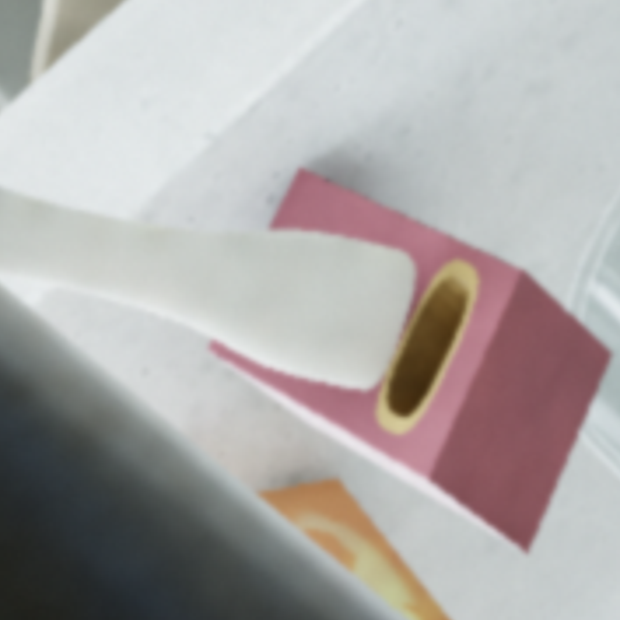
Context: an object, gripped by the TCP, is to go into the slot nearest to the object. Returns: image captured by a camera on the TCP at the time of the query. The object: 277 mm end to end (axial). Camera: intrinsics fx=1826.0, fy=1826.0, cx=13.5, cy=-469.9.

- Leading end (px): (392,321)
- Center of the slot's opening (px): (427,345)
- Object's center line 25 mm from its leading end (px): (309,303)
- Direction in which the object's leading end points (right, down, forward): [0.65, 0.39, 0.65]
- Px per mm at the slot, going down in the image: 6.2
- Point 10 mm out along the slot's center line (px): (400,322)
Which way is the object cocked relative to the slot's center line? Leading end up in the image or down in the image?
Up
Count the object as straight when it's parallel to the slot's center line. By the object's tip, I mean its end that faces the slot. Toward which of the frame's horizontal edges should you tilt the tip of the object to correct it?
Toward the bottom edge
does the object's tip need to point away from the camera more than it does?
no
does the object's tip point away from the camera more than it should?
yes
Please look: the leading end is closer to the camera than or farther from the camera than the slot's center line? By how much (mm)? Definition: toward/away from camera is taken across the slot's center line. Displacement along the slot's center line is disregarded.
3.0 mm farther
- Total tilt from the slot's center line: 15°
